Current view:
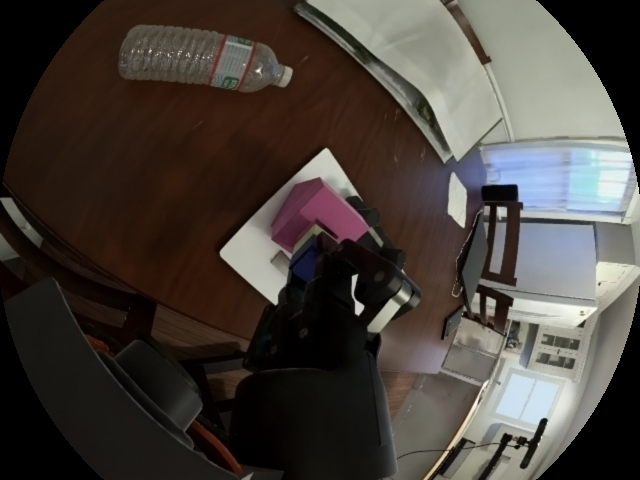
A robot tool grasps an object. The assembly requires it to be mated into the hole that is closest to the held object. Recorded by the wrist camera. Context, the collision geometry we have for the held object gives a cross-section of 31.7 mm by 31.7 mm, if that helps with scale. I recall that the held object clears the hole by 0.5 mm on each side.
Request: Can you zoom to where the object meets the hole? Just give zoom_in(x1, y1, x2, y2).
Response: zoom_in(280, 190, 380, 290)
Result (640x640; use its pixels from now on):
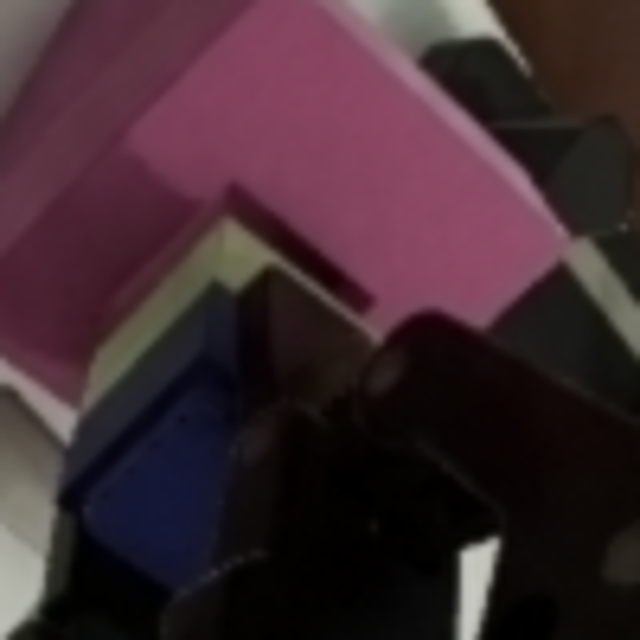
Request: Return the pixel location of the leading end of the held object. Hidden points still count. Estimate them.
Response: [240, 346]
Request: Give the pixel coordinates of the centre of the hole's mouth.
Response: [235, 311]
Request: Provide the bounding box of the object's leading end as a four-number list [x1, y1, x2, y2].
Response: [95, 213, 387, 466]
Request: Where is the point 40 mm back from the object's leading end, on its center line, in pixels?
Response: [219, 504]
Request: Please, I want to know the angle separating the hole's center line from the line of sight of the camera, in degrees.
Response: 31°
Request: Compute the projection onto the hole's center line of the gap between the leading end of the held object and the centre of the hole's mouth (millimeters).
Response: 10.2 mm
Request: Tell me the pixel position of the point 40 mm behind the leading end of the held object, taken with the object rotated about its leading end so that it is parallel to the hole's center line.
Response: [275, 509]
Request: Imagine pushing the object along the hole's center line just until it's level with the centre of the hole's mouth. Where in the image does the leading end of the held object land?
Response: [232, 312]
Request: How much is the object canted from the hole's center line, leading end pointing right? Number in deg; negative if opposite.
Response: 10
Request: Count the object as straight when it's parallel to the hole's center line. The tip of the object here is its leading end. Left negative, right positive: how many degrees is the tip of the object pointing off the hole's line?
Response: 10°
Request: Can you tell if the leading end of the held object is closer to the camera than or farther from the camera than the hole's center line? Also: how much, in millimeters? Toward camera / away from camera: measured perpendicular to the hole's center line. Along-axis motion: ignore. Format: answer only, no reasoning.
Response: farther, 0.2 mm
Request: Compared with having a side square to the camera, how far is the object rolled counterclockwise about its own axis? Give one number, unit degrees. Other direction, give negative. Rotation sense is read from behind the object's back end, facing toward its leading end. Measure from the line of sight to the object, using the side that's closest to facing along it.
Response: -33
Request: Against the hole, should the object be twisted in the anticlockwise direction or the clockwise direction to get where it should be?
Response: clockwise
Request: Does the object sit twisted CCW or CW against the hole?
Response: It sits twisted 4° CCW.
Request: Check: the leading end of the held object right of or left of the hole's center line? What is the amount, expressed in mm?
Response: left, 0.5 mm
